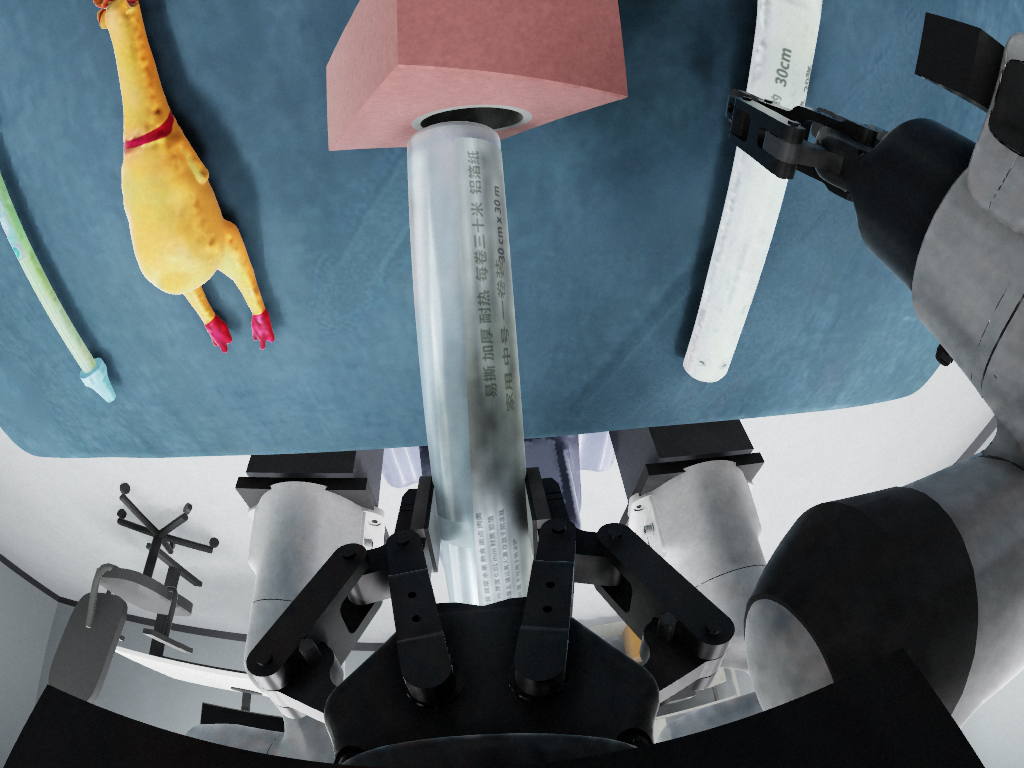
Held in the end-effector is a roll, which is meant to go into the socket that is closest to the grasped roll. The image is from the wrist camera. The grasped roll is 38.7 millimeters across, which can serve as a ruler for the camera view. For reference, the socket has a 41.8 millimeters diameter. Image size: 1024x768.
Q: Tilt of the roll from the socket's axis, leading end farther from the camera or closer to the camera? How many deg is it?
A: farther, 13°
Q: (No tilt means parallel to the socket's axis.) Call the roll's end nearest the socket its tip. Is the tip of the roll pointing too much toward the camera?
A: No
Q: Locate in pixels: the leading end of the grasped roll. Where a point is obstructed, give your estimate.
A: [453, 139]
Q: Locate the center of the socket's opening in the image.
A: [472, 120]
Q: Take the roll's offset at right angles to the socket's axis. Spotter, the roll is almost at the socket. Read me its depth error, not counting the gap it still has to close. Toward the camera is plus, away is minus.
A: -3.5 mm
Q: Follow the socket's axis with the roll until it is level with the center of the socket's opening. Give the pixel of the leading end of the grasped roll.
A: [452, 124]
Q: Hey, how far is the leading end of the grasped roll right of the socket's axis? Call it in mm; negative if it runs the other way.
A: -8.1
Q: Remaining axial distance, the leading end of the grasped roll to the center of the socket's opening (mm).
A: 6.7 mm
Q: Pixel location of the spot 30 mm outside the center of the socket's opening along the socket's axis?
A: [476, 190]
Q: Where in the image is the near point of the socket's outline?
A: [472, 107]
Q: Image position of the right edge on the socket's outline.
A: [523, 118]
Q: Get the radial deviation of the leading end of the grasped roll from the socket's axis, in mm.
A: 8.8 mm
